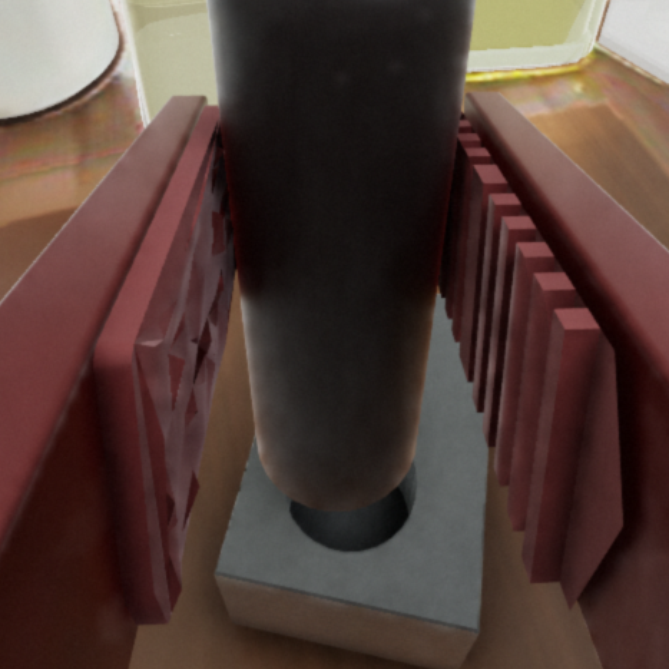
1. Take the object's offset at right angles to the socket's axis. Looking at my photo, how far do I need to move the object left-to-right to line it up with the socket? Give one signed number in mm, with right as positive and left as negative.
+2.3 mm

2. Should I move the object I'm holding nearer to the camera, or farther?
I should move it farther.

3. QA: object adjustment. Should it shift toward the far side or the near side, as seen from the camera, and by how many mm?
Far side, 5.0 mm

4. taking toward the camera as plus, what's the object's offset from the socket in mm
+5.0 mm

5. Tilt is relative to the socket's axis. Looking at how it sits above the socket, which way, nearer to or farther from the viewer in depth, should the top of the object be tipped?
Toward the viewer
